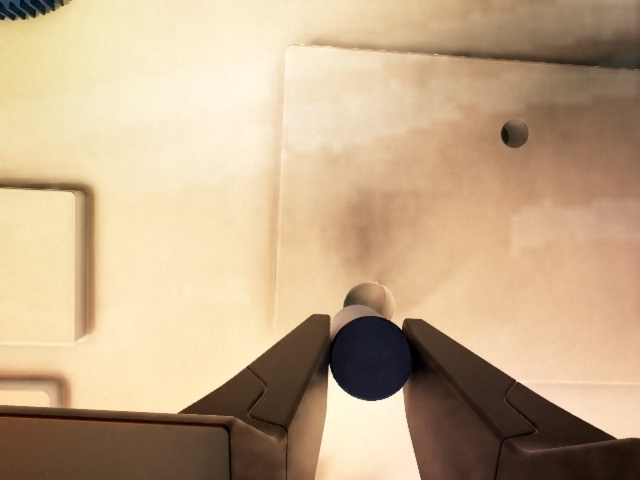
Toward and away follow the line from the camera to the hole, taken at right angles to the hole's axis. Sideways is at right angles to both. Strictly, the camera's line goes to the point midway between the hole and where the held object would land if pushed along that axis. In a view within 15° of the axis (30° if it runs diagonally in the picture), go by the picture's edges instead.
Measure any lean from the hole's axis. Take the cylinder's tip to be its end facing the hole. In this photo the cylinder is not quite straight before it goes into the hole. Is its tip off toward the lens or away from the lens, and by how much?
Away from the lens, 12°

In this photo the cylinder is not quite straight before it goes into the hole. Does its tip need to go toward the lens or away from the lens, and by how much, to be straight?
Toward the lens, 12°

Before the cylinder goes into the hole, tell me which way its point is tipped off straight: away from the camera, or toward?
Away

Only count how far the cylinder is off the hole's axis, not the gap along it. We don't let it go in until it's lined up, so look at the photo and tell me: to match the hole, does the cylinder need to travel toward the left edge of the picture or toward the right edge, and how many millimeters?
Toward the right edge, 7.3 mm

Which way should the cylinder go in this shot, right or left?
It should go right.
